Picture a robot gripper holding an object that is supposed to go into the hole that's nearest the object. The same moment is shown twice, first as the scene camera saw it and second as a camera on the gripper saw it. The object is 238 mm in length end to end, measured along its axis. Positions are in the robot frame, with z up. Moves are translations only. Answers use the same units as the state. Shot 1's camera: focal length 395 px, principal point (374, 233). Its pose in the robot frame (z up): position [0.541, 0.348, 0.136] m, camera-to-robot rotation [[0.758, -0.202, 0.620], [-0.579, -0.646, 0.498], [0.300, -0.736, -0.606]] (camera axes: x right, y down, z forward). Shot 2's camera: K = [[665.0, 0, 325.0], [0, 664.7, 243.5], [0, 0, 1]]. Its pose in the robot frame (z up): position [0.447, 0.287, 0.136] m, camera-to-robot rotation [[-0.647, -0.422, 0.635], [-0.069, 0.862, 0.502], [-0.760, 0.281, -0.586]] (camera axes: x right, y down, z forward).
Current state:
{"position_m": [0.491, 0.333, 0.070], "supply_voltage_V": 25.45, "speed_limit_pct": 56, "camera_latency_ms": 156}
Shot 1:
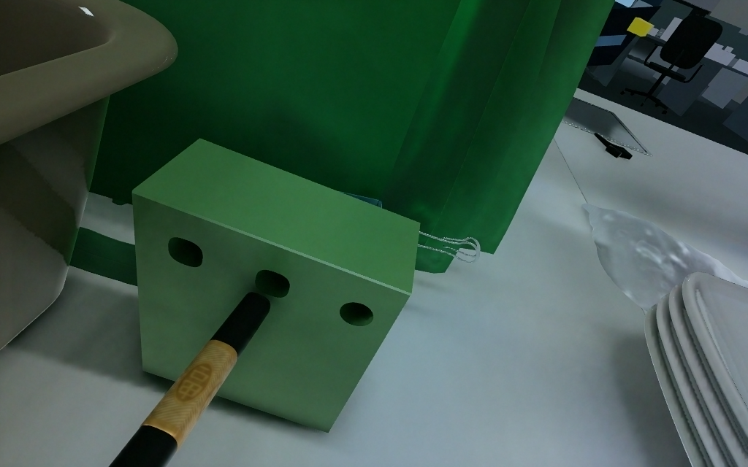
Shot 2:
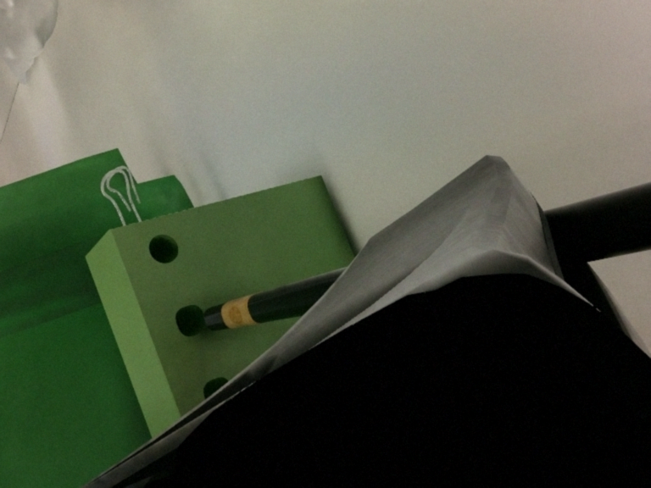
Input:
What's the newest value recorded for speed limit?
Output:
56%
